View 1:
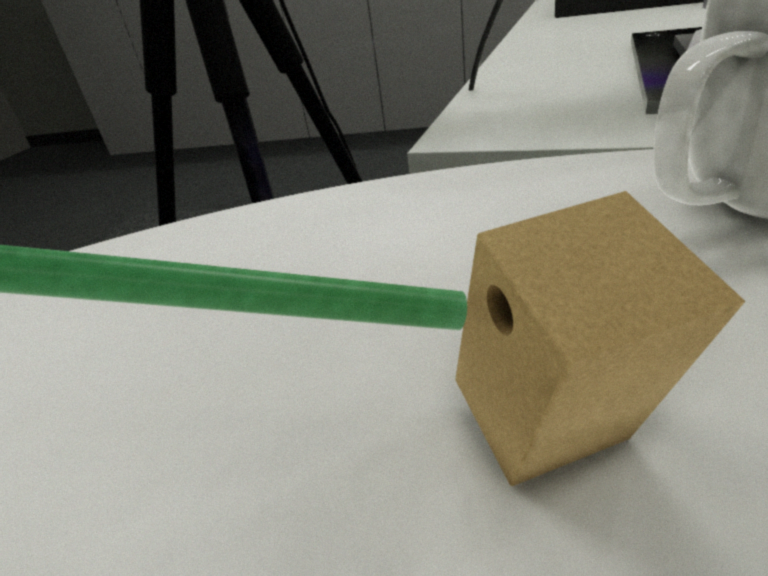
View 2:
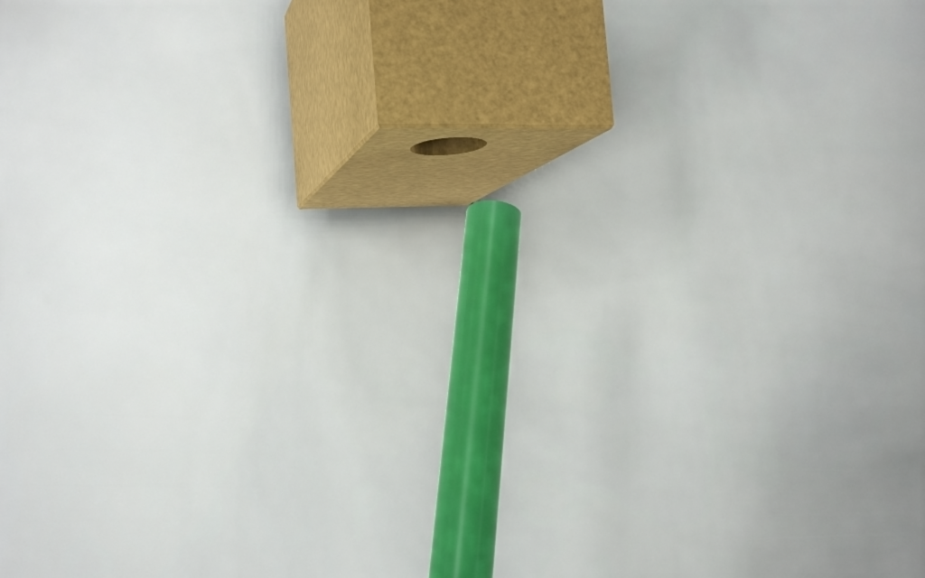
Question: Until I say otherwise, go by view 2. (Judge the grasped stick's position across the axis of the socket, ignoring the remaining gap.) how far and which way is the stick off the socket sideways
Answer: 6.0 mm right

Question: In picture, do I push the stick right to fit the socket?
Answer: No

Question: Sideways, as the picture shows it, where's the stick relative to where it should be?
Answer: Too far right

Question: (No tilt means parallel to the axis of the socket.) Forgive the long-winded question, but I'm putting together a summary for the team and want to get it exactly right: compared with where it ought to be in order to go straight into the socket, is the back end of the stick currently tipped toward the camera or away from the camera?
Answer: Toward

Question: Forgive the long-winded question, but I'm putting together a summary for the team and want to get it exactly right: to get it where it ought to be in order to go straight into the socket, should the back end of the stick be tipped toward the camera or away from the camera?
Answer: Away

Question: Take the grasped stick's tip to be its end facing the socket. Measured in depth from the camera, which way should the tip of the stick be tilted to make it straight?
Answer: Toward the camera

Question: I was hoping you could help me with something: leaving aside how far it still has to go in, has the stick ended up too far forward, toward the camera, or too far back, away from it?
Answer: forward

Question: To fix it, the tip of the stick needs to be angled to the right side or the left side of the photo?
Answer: It needs to be angled to the left side.

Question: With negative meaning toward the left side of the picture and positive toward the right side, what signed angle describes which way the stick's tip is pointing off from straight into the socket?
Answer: +10°

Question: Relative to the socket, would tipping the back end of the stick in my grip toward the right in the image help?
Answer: Yes
